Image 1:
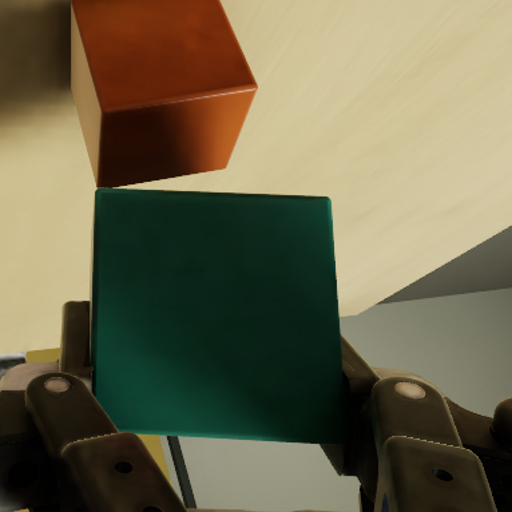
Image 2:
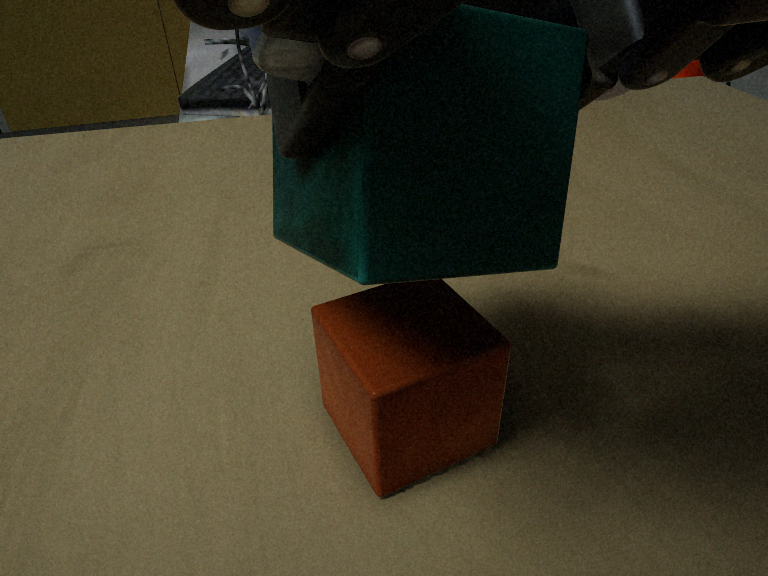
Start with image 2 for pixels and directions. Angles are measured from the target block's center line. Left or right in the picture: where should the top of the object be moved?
Left
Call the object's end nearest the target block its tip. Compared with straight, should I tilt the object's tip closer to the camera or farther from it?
Farther from the camera.
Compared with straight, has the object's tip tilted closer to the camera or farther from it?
Closer to the camera.
